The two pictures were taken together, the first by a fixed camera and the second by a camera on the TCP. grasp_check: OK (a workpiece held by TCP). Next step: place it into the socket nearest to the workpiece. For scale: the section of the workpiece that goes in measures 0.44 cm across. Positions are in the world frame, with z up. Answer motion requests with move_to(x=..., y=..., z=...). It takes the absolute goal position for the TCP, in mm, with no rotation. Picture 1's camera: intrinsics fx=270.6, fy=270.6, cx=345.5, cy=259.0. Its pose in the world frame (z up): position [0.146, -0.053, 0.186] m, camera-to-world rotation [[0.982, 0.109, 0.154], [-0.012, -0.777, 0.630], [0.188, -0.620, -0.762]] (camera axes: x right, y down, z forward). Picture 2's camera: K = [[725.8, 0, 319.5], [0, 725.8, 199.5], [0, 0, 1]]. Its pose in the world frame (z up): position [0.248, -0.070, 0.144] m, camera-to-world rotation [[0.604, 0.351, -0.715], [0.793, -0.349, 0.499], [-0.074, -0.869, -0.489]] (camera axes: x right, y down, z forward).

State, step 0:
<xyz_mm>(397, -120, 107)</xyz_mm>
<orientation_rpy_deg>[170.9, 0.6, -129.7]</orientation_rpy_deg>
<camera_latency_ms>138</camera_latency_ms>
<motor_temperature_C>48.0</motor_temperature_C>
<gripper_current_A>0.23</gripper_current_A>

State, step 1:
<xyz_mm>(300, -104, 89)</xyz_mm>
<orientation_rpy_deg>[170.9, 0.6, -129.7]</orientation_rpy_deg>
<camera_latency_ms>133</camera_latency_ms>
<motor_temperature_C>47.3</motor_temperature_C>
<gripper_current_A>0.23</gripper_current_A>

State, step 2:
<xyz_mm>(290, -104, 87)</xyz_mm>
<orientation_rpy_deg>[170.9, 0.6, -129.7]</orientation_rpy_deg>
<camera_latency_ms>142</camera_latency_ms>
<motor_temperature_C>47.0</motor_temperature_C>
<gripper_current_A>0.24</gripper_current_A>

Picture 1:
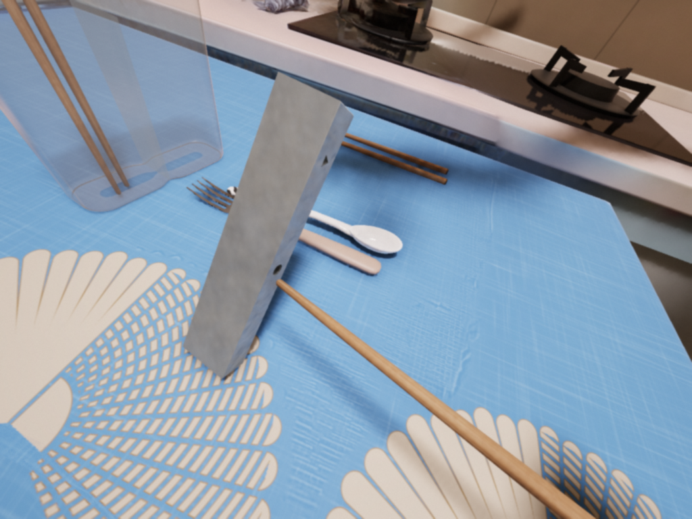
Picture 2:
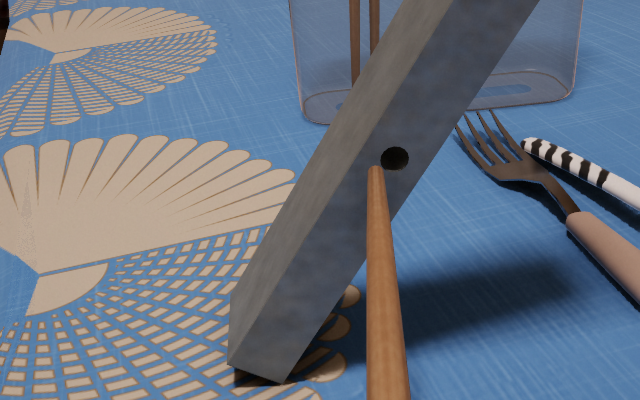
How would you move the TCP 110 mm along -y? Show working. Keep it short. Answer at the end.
Now at (290, -104, 87)
Move by (0, -110, 0)
x: 290 + 0 = 290
y: -104 - 110 = -214
z: 87 + 0 = 87
Final answer: move_to(x=290, y=-214, z=87)
